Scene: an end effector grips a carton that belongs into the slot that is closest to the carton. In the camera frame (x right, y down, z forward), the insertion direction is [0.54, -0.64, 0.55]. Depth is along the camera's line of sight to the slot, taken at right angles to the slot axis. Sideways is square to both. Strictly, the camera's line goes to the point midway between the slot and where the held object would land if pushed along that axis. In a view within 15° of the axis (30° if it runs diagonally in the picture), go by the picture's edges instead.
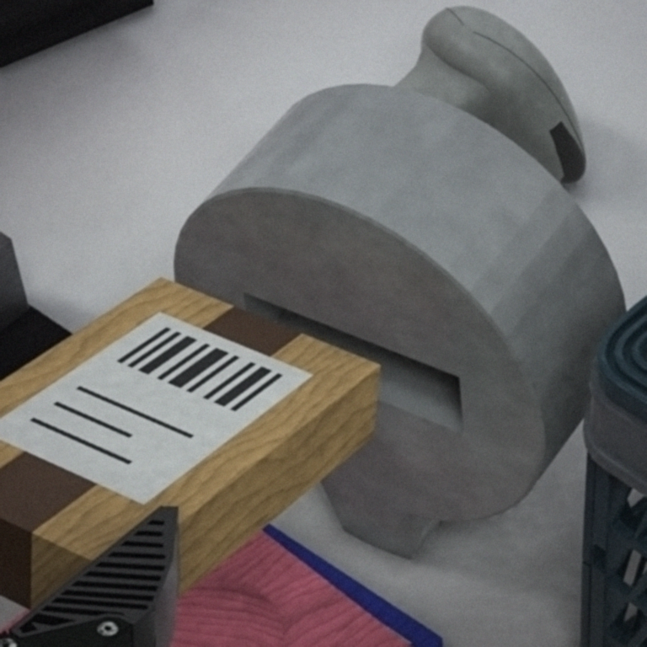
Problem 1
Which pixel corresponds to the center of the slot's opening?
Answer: (352, 362)
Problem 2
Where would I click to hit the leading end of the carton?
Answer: (265, 355)
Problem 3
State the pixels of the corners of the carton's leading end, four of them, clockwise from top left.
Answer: (160, 276), (381, 364), (373, 437), (157, 347)
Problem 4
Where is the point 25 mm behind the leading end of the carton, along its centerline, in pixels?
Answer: (221, 388)
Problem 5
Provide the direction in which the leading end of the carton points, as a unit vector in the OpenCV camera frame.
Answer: [0.54, -0.40, 0.74]
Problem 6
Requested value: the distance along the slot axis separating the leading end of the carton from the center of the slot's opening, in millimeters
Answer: 32.7
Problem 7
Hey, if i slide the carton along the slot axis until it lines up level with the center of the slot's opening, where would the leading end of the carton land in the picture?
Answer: (320, 290)
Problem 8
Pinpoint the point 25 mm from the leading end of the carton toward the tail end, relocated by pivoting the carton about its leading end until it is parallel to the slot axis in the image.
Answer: (221, 406)
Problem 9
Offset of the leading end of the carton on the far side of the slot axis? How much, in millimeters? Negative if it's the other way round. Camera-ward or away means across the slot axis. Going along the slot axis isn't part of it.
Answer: -20.6
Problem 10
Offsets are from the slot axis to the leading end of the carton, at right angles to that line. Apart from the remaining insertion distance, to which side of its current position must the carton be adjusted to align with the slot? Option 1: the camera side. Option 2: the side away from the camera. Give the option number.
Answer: 2
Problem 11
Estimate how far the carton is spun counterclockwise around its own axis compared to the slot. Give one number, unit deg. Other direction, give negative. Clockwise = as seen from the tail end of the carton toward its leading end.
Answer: 0
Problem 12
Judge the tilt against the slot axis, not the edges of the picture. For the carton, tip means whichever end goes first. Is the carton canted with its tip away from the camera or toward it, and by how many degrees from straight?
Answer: Tip away from the camera, 15°
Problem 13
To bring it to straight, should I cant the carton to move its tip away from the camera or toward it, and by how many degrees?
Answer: Tip toward the camera, 15°
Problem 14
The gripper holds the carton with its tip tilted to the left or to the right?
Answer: The tip is tilted to the right.
